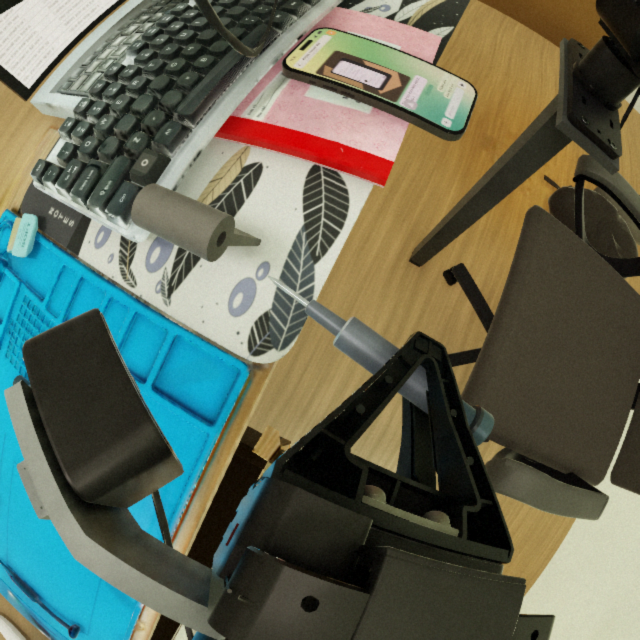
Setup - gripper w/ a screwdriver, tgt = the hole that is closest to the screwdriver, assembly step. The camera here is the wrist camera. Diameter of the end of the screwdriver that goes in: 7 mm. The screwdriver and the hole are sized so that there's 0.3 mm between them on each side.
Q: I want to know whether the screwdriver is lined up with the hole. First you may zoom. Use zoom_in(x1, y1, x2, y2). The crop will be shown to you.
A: zoom_in(140, 130, 370, 360)
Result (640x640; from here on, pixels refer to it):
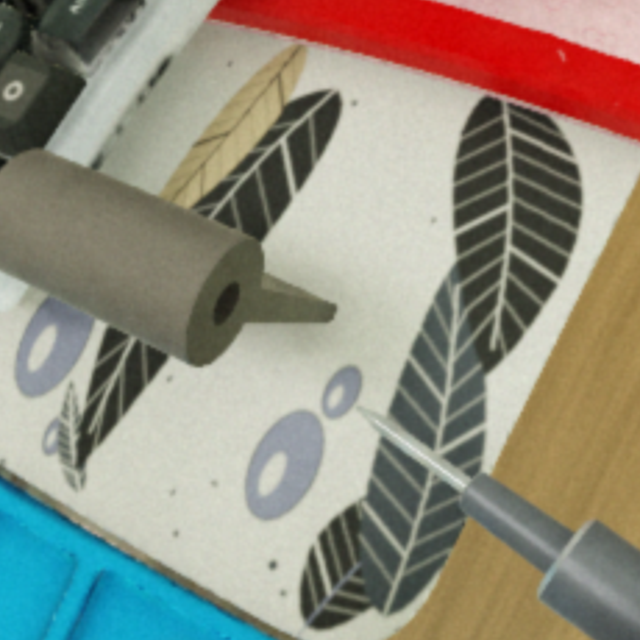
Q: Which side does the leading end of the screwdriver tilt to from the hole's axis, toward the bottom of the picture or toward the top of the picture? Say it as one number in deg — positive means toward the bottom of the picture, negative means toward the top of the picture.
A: -9
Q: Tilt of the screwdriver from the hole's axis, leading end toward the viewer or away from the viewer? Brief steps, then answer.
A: If it were straight, the screwdriver would be seen about 77° from end-on
It's seen about 70° from end-on
Its rear end leans 77 - 70 = 7° toward the viewer, so its leading end points away from the viewer
So: Away
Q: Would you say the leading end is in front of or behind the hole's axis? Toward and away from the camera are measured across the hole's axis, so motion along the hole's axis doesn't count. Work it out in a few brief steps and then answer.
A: Leading end at [357, 406], hole at [226, 303]
Gap along the axis ≈ 30.2 mm
Pushed straight in, it lands at [185, 323]
Its miss has a component of 28.1 px toward the viewer
Scale that way ≈ 2.59 px/mm
Offset = 28.1 / 2.59 = 10.8 mm
So: In front
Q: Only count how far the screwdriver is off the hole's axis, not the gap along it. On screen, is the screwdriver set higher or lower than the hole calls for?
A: lower
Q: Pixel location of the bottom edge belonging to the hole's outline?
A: [215, 325]
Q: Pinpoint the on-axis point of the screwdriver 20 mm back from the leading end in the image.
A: [468, 487]
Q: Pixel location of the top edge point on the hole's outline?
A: [237, 282]
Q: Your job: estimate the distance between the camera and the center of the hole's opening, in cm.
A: 15.0 cm
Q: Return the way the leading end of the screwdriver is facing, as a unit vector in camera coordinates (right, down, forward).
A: [-0.80, -0.58, 0.13]
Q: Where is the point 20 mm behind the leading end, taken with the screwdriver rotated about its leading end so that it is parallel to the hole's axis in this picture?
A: [482, 468]
